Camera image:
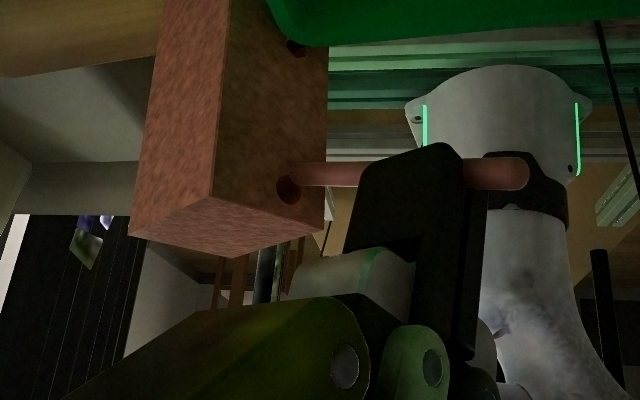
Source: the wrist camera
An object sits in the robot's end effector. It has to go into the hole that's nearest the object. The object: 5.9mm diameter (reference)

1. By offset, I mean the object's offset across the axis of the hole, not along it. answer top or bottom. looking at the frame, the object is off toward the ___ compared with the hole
top

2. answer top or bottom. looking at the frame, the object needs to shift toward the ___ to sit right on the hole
bottom

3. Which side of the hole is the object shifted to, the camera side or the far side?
The far side, 3.3 mm.

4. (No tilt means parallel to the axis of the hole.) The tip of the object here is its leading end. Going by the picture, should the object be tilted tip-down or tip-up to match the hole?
tip-down

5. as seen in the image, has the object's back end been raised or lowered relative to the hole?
it's been lowered.

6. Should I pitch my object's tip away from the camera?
No.

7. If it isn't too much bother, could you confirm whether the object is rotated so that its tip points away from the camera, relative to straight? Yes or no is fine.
Yes

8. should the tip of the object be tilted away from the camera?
no
